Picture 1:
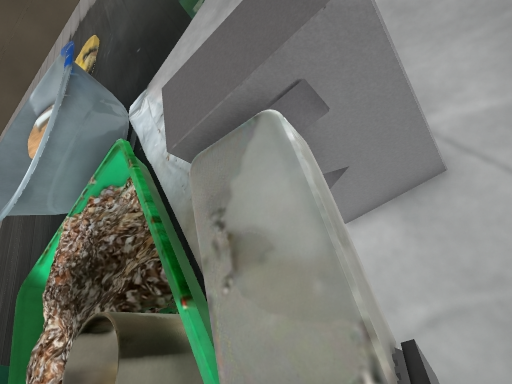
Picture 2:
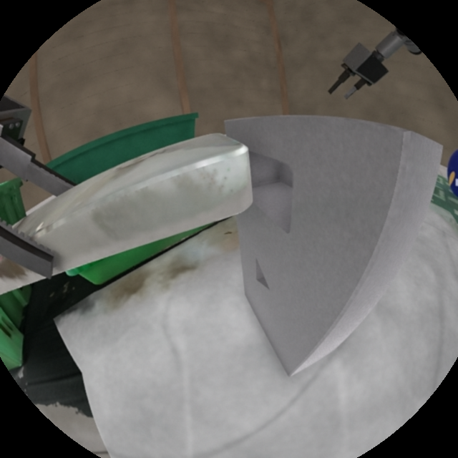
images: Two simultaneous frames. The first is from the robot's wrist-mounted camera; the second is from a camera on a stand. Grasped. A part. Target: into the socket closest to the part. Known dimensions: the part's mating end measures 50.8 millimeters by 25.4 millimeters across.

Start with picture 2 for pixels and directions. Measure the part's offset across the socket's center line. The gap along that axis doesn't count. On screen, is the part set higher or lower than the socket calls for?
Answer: higher
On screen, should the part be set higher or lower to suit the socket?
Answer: lower
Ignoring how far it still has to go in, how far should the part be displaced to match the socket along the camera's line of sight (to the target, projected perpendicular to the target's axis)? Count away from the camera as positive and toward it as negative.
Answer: -9 mm
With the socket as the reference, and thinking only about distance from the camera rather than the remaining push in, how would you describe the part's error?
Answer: Further from the camera than the target
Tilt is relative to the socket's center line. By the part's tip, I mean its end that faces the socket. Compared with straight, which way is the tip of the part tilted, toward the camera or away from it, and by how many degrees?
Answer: Toward the camera, 2.8°
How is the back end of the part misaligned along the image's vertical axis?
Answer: Tilted down
